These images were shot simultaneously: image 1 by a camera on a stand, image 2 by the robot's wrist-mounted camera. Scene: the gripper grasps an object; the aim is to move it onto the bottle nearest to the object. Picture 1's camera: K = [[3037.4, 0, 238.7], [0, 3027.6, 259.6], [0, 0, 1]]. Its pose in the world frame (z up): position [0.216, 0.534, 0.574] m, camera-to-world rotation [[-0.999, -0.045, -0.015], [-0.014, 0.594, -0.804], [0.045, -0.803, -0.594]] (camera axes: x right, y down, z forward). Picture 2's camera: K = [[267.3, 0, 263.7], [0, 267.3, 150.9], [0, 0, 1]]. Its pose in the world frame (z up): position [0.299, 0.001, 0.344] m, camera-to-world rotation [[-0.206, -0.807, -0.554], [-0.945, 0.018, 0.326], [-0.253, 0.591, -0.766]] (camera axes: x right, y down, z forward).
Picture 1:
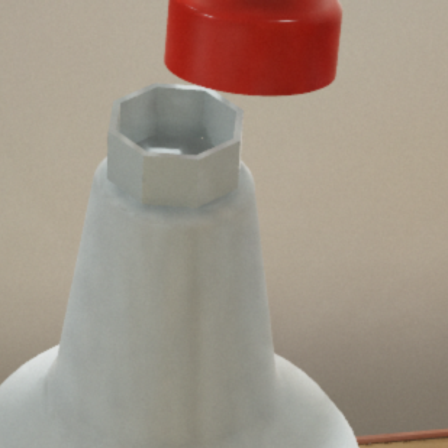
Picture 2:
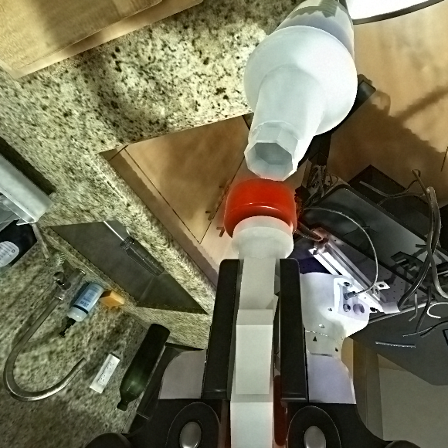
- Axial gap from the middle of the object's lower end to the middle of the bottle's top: 15.6 mm
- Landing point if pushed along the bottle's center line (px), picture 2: (268, 181)
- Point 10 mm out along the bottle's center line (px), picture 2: (264, 174)
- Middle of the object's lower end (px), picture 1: (250, 66)
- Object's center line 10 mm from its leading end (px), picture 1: (254, 16)
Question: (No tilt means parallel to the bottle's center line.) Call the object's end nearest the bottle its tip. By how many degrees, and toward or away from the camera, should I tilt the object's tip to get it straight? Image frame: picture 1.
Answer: 13.9 degrees, away from the camera.
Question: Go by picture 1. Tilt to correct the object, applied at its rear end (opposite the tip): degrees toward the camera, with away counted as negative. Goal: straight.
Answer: 13.9°
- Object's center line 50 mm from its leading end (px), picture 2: (257, 315)
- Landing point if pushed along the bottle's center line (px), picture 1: (246, 134)
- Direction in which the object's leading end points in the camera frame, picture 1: [-0.08, 0.92, 0.38]
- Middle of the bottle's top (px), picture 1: (176, 120)
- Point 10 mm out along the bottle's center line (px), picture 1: (178, 77)
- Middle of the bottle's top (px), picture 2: (269, 161)
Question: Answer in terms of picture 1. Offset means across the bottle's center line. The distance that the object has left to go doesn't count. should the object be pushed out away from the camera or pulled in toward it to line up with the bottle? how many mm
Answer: pushed out away from the camera, 3.5 mm
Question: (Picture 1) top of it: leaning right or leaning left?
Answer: right
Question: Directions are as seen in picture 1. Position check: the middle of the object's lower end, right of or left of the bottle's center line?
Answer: Right
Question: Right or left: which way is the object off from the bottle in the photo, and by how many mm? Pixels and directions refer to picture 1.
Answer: Right, 13.7 mm
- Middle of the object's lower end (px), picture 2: (260, 203)
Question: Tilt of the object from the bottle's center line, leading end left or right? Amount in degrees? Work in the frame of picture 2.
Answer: Left, 13.3°
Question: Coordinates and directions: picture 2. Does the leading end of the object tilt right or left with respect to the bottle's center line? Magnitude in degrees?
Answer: Left, 13.3°
